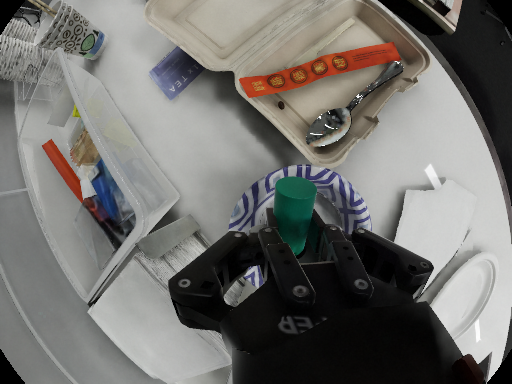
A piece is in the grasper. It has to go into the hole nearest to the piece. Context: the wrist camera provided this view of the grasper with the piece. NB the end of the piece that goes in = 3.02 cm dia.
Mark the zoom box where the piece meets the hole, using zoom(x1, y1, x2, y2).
zoom(210, 170, 340, 300)
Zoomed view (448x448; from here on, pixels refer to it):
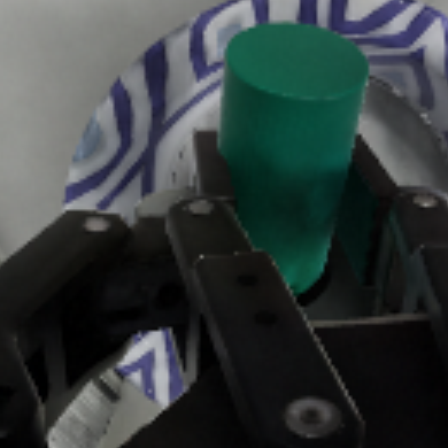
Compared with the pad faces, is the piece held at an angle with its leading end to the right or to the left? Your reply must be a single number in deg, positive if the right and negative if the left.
-1
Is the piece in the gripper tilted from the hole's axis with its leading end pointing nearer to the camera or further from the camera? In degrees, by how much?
10° further
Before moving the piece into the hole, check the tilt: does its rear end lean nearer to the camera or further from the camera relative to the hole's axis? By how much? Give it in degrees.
10° nearer
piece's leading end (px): [266, 255]
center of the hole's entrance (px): [269, 275]
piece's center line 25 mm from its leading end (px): [279, 181]
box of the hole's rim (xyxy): [208, 236, 332, 319]
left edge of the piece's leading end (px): [207, 256]
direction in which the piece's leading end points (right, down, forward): [-0.03, 0.84, 0.55]
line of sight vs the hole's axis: 50°
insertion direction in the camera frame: [0.23, 0.90, 0.38]
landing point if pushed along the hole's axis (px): [270, 276]
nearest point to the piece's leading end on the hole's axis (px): [265, 254]
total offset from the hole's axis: 0.4 mm
